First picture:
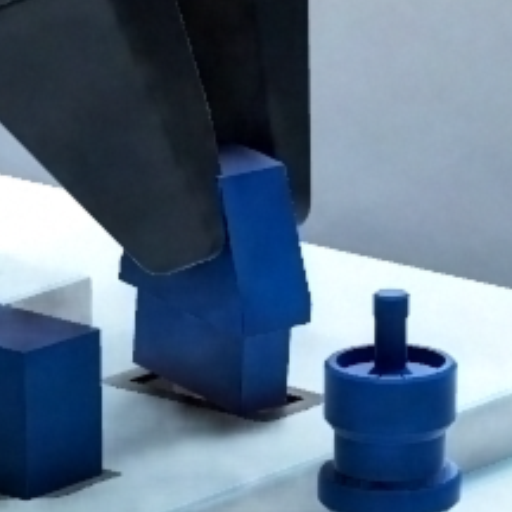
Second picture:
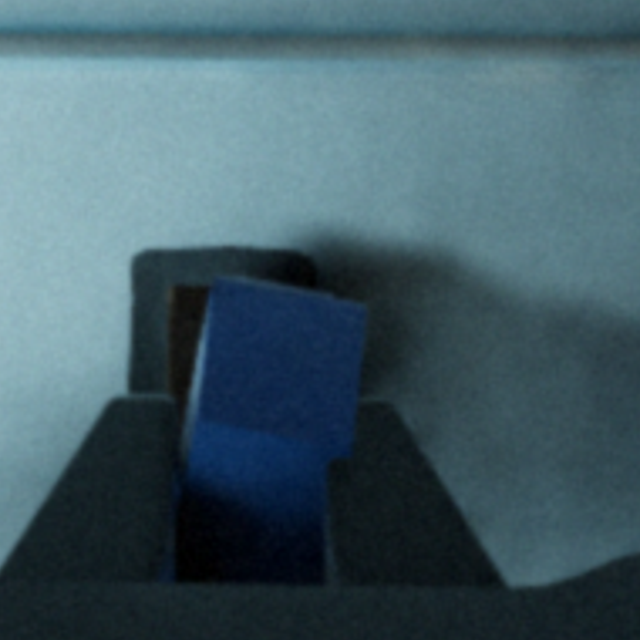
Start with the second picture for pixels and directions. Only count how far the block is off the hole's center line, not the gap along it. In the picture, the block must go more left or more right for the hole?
More left
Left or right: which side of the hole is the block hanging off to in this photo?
right
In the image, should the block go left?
Yes
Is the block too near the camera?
Yes
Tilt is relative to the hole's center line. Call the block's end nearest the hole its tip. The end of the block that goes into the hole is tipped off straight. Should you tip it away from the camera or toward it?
toward
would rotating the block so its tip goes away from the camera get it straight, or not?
no
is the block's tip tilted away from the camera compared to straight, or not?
yes
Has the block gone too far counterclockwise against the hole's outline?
No
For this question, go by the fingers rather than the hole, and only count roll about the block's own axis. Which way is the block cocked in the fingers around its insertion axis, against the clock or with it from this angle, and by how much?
With the clock, 11.0°
